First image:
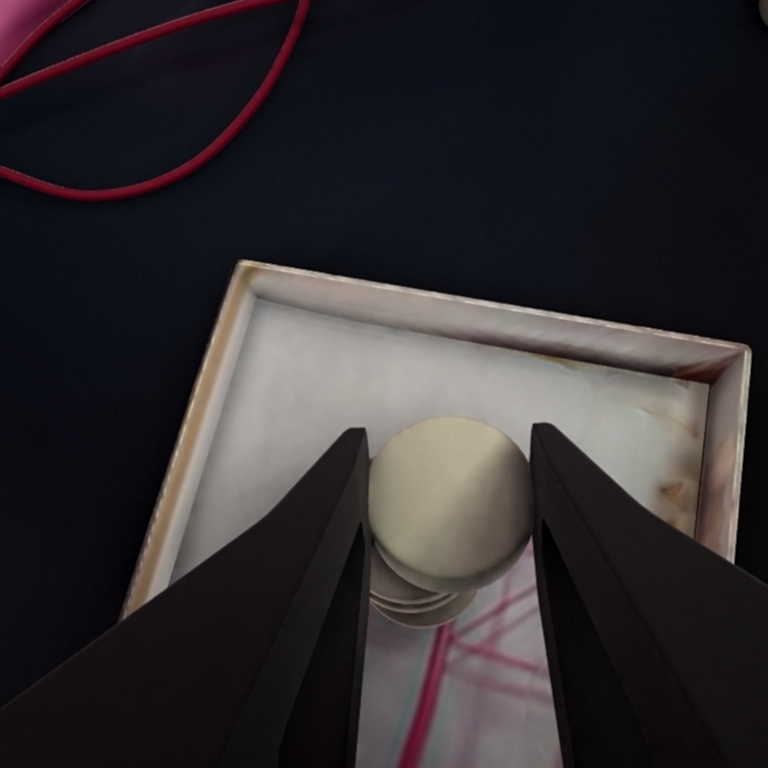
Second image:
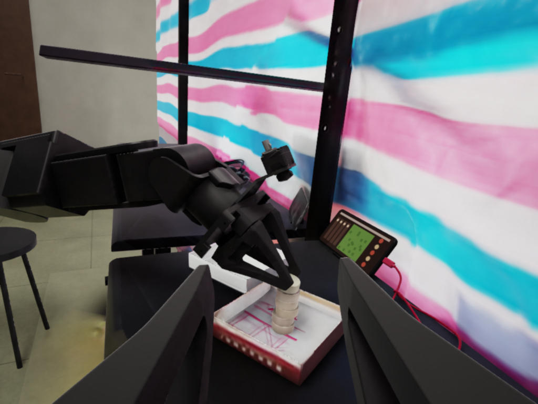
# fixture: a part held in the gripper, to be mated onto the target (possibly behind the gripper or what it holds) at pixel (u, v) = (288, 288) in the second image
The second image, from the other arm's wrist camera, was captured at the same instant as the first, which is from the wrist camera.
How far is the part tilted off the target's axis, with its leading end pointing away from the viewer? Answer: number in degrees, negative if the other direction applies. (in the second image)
3

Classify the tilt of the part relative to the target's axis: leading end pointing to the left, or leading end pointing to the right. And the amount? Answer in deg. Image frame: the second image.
9° left

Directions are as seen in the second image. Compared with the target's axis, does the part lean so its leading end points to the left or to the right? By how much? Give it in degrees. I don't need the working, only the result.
9° left

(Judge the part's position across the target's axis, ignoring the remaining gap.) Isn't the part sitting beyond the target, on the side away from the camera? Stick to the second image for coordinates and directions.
No

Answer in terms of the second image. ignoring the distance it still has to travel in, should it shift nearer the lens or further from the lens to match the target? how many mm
further from the lens, 6.9 mm
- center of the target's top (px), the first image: [408, 520]
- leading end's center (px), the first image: [450, 514]
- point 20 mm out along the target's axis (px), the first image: [400, 498]
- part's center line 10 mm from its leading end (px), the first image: [449, 491]
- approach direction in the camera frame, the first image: [0.09, 0.33, 0.94]
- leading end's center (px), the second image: [287, 286]
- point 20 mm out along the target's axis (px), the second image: [290, 273]
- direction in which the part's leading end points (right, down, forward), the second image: [-0.23, 0.91, 0.33]
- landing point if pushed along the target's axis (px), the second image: [286, 291]
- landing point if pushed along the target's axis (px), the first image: [450, 520]

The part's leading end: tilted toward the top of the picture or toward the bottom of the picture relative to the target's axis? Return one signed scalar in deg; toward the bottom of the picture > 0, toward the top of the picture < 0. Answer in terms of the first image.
10
